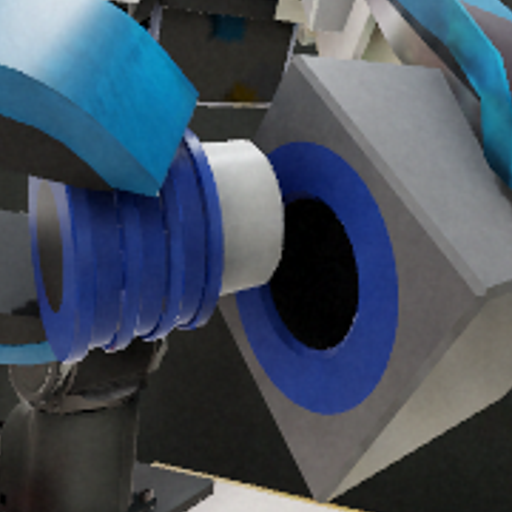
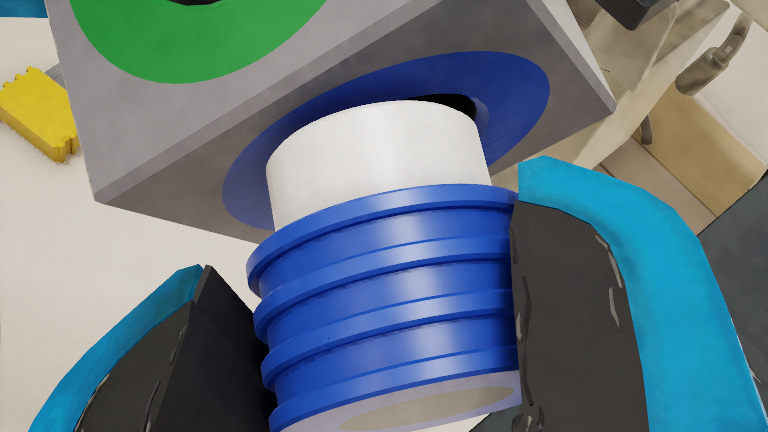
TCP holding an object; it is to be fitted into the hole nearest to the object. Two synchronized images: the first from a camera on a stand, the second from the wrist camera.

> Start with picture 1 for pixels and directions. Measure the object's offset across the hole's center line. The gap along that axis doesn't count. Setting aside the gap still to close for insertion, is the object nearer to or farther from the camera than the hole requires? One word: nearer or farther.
farther
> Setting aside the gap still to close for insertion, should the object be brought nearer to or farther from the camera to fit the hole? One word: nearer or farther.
nearer
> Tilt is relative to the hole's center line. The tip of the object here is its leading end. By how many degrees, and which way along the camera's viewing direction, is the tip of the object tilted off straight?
8° toward the camera
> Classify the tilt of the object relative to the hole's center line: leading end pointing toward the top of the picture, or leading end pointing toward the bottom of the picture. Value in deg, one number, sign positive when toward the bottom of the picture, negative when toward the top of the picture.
-1
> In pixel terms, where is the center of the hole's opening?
(303, 274)
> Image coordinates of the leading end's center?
(251, 211)
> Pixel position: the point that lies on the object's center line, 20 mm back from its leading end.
(158, 227)
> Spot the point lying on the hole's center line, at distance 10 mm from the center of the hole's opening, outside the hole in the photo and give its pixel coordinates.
(263, 283)
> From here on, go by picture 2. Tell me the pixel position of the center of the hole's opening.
(388, 153)
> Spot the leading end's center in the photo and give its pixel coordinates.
(371, 151)
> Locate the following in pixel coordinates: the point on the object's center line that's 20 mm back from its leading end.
(398, 277)
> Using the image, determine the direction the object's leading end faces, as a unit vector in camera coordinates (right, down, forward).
[-0.20, -0.92, 0.35]
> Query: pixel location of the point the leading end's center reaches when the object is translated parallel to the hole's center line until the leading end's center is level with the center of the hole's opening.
(358, 117)
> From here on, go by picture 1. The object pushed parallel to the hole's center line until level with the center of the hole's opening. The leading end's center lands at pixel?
(274, 208)
